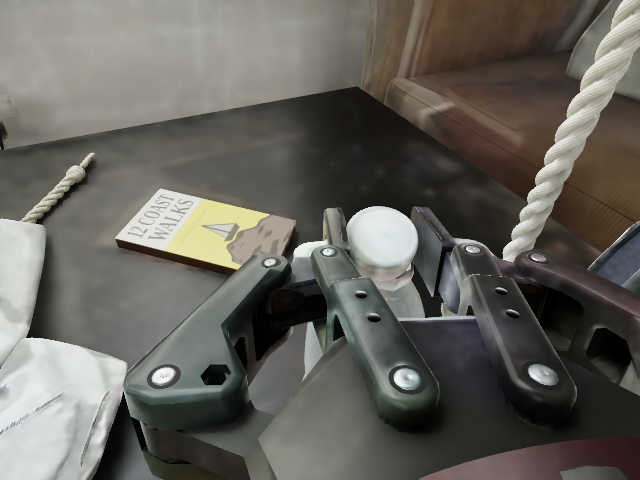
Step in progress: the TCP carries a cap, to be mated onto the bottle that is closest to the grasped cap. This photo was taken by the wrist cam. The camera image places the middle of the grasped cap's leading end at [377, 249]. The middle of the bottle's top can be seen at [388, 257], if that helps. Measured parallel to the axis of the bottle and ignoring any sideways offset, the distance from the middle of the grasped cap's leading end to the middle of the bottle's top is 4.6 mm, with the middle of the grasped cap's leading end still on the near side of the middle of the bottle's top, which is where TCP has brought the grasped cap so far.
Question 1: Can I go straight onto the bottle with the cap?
No. Tilt the cap's upper end 16° further from the camera, pivoting on its bottom. Shift the cap 5.2 mm to the right and 2.1 mm further from the camera. Then push it straight on.
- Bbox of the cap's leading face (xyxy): [342, 220, 412, 281]
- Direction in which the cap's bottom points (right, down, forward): [-0.02, 0.51, 0.86]
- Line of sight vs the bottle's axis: 46°
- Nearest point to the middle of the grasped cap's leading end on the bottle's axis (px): [390, 249]
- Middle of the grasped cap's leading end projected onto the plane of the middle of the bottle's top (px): [375, 256]
